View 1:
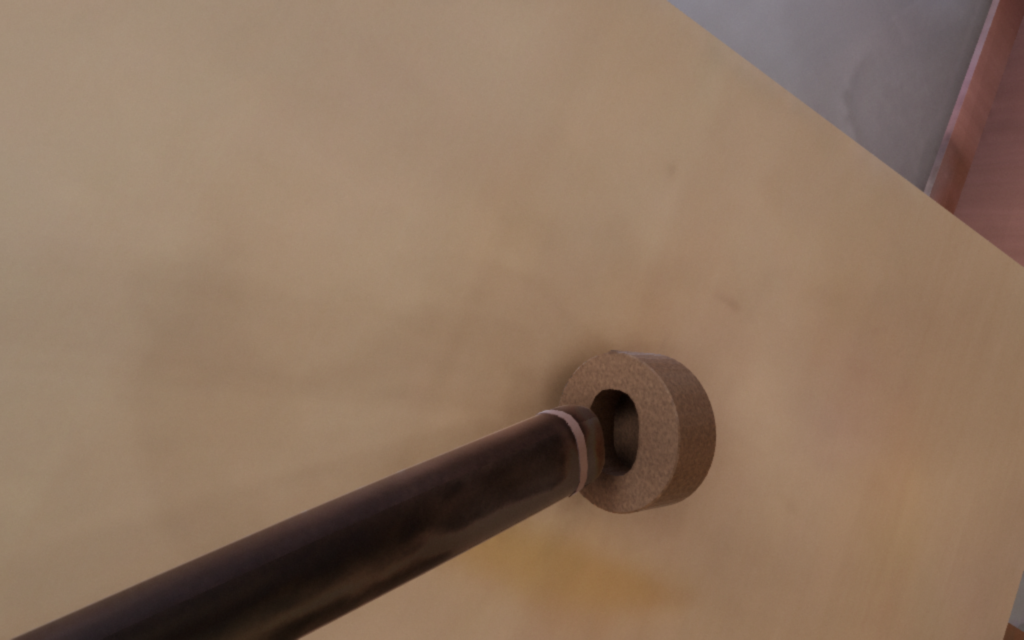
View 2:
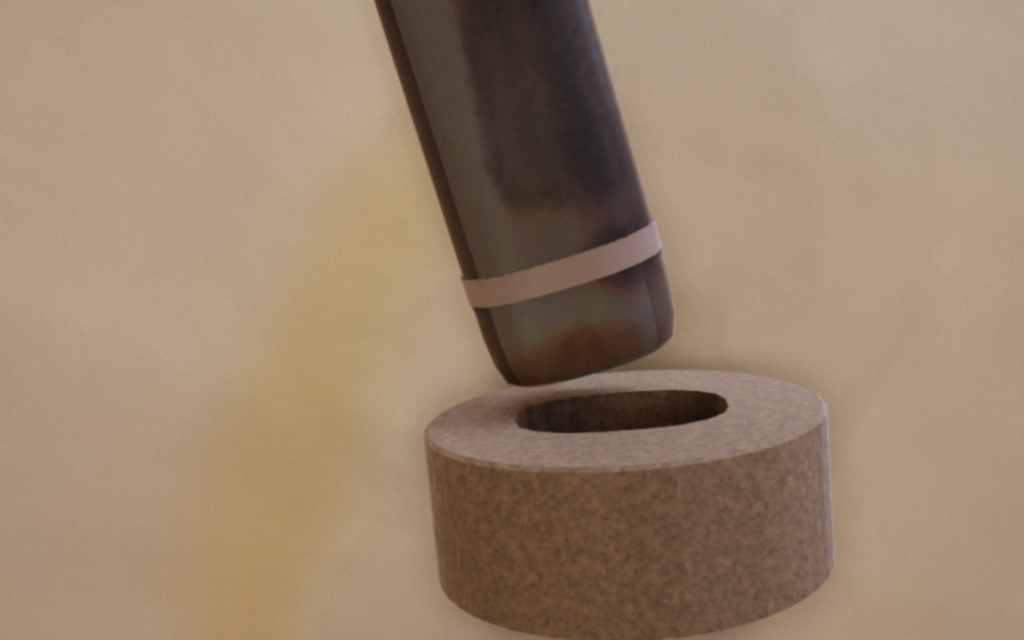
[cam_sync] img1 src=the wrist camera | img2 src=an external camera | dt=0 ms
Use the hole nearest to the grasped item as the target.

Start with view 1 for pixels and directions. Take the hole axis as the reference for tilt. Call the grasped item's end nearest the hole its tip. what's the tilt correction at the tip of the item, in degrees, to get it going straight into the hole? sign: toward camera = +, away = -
+4.1°
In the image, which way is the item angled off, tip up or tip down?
Tip up
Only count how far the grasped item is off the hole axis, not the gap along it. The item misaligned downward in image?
Yes
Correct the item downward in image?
No
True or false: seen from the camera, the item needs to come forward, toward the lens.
True
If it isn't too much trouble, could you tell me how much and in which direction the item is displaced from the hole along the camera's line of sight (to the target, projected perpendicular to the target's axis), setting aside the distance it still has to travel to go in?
8.8 mm away from the camera
